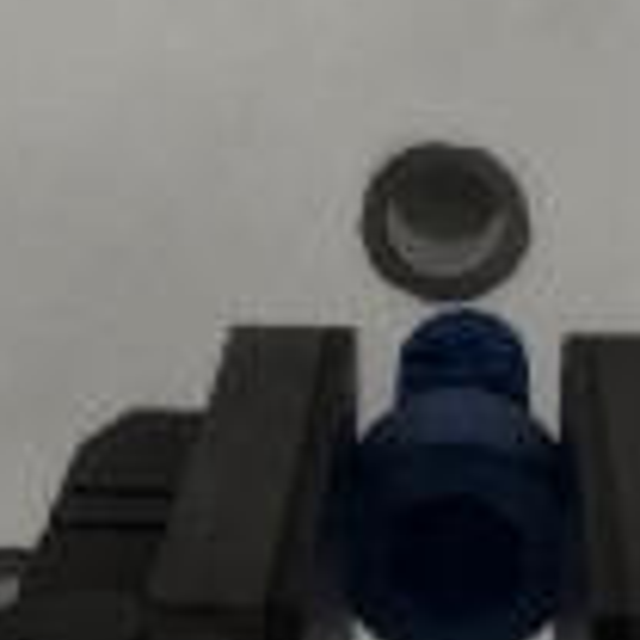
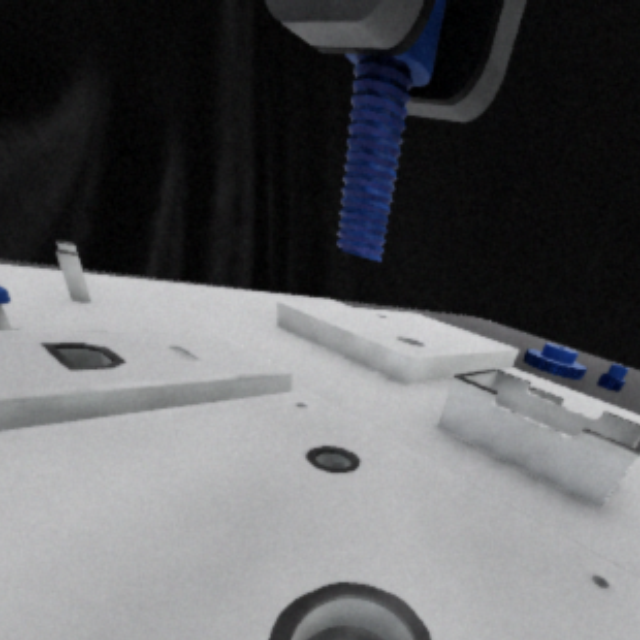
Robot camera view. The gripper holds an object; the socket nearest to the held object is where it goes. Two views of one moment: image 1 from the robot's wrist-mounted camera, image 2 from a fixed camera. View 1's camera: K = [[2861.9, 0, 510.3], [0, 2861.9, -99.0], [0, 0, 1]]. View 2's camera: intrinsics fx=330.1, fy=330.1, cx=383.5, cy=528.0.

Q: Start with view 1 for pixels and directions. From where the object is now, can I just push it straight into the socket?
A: No. Move the object 2 mm to the left and 2 mm further from the camera. Then push it straight in.
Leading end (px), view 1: [463, 367]
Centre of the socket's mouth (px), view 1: [444, 224]
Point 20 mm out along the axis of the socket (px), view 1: [437, 305]
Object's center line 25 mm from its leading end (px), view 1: [455, 530]
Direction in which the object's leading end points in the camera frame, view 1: [0.00, -0.19, 0.98]
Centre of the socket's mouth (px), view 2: [333, 458]
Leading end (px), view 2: [359, 255]
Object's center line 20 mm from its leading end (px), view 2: [384, 69]
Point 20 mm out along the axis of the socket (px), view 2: [344, 371]
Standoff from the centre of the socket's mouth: 39 mm
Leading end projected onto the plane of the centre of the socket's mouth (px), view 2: [334, 453]
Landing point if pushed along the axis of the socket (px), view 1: [472, 200]
